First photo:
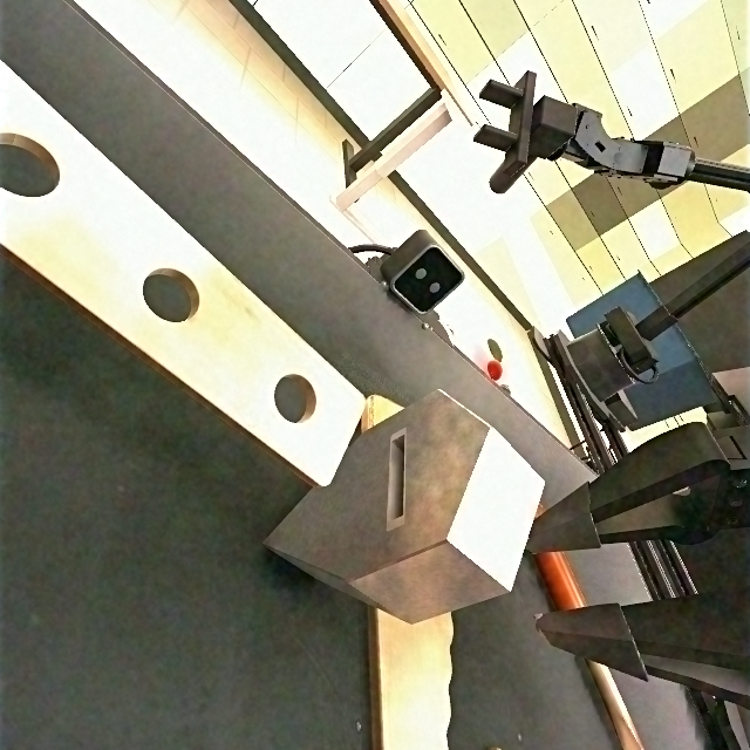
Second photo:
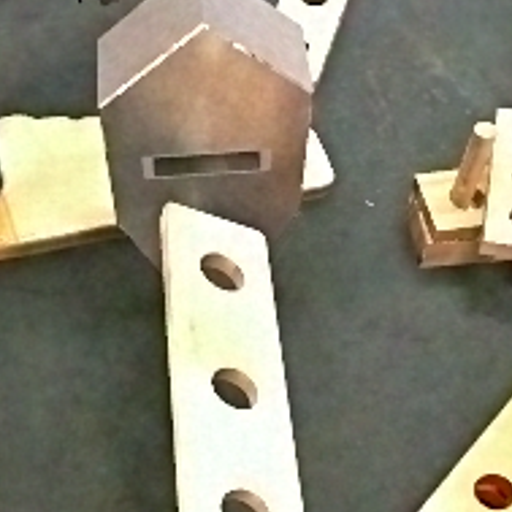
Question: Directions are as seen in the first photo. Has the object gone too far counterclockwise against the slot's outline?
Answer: No
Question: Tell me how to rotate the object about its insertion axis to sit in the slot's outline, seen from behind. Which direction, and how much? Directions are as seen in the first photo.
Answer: Counterclockwise, 23.2 degrees
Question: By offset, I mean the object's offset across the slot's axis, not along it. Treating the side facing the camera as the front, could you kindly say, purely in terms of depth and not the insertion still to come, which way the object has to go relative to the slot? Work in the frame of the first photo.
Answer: Toward the front
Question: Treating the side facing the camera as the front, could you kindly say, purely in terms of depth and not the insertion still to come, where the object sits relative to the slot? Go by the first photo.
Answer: Behind it
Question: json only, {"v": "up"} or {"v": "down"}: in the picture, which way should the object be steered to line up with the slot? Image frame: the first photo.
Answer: {"v": "up"}
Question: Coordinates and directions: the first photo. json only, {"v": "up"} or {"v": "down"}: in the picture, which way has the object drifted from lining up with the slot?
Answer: {"v": "down"}
